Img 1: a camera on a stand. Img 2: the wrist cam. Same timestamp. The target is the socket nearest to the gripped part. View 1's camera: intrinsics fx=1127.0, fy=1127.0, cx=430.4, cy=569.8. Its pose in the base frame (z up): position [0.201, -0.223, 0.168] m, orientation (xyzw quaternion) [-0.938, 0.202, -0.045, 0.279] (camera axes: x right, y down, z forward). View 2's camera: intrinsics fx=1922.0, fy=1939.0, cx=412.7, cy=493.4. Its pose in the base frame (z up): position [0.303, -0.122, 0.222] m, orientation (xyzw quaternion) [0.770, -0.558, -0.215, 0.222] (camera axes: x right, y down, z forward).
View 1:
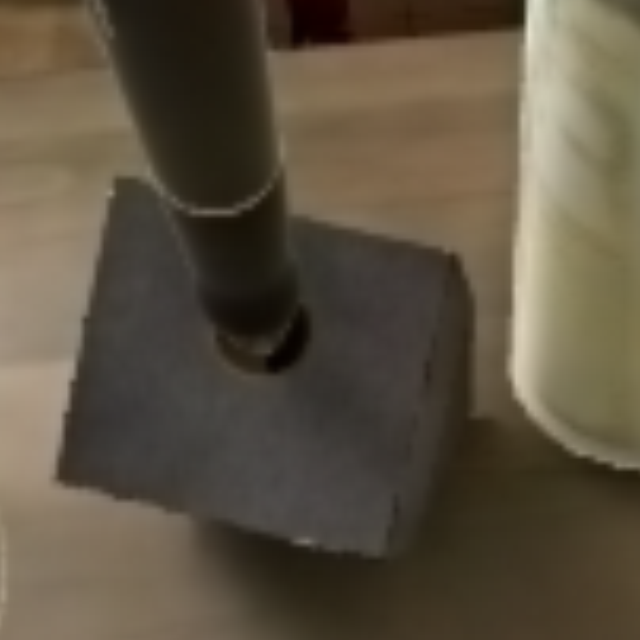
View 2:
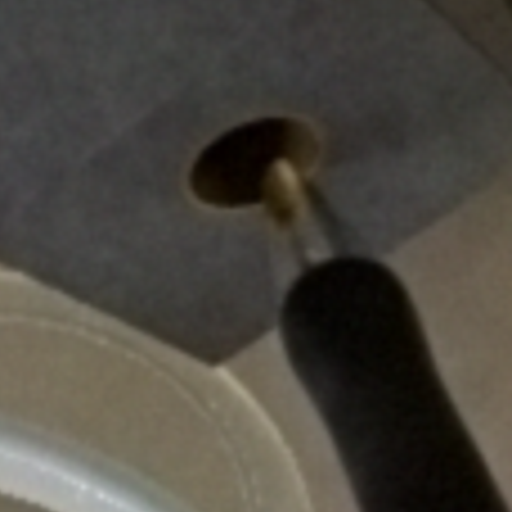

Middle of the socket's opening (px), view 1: (261, 326)
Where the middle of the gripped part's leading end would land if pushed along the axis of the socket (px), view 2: (276, 167)
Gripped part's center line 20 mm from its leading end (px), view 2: (343, 315)
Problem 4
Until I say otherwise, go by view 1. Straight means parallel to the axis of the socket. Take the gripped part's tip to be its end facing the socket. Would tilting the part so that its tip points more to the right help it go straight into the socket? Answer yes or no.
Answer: yes
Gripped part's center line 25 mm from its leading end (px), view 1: (245, 273)
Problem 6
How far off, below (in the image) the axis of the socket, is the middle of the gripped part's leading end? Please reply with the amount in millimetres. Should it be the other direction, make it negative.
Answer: 2
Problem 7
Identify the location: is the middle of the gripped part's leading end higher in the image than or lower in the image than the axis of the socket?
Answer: Lower
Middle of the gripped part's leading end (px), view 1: (263, 345)
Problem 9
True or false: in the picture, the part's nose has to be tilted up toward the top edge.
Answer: True
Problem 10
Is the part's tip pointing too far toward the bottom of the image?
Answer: Yes
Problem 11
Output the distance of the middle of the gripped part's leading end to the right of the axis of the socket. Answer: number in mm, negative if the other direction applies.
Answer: 0
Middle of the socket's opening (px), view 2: (254, 163)
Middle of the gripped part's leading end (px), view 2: (277, 170)
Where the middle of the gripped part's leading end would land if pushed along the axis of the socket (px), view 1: (264, 346)
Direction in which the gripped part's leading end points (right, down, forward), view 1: [-0.07, 0.11, 0.99]
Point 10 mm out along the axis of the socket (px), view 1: (241, 316)
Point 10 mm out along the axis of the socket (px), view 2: (291, 251)
